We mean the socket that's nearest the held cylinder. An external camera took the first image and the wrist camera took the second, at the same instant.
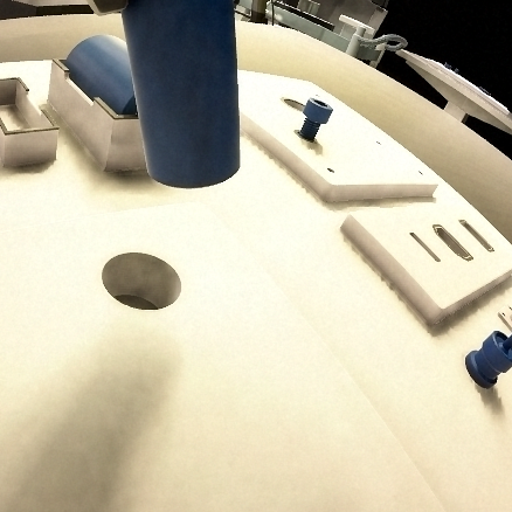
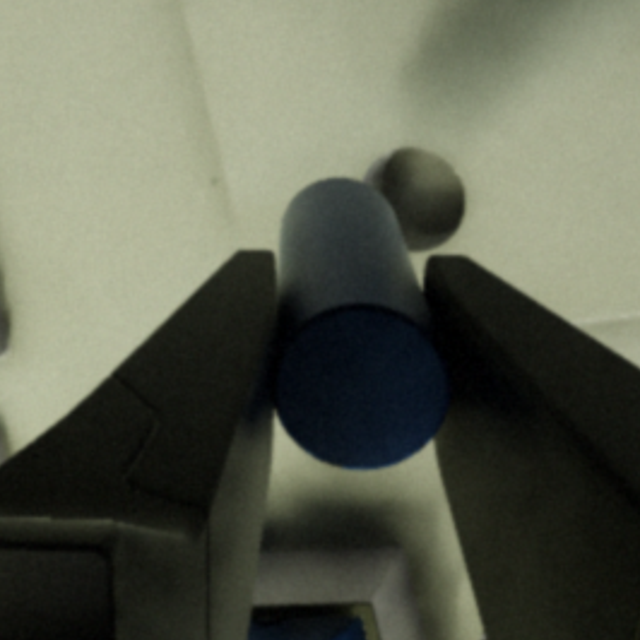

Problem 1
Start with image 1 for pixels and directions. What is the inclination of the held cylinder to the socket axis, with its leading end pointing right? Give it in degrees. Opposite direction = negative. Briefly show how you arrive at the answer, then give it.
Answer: Leading end at (193, 166)
20 mm back along its center line: (182, 55)
If it were straight, that would be at (227, 60)
The difference has a component of 44.1 px left
At about 6.67 px/mm, that's 44.1 / 6.67 = 6.6 mm
Its rear end leans asin(6.6 / 20) = 19° that way, so its leading end points right
Answer: +19

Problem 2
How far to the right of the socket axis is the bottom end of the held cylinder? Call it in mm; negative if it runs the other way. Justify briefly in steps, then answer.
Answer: Leading end at (193, 166), socket at (142, 279)
Gap along the axis ≈ 27.0 mm
Pushed straight in, it lands at (159, 276)
Its miss has a component of 15.8 px right
Scale that way ≈ 4.78 px/mm
Offset = 15.8 / 4.78 = 3.3 mm
Answer: +3.3

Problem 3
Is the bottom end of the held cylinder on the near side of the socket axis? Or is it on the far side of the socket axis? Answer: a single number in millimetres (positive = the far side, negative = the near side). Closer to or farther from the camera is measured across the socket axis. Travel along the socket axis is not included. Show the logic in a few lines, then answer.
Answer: Image 1: leading end at (193, 166), socket at (142, 279)
Image 2: leading end at (338, 233), socket at (411, 199)
Let g be the gap along the axis, d the offset away from image 1's camera, and s the offset to the right in image 1
s ≈ 3.3 mm
In image 1 it looks 21.4 mm out along the axis: 0.73 g + 0.68 d - 0.02 s = 21.4
In image 2 it looks 10.8 mm out along the axis: 0.27 g + 0.85 d + 0.45 s = 10.8
Solving: g = 27.3 mm, d = 2.3 mm
Answer: +2.3

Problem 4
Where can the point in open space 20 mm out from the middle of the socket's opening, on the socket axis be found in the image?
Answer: (164, 200)

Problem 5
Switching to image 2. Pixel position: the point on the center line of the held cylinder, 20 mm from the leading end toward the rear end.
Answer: (345, 282)

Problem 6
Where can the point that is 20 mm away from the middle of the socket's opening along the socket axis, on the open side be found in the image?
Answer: (380, 221)

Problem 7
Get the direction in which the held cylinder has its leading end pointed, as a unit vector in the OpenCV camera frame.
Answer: [0.08, -0.19, 0.98]

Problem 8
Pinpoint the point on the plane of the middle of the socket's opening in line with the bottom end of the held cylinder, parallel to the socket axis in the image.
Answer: (387, 202)
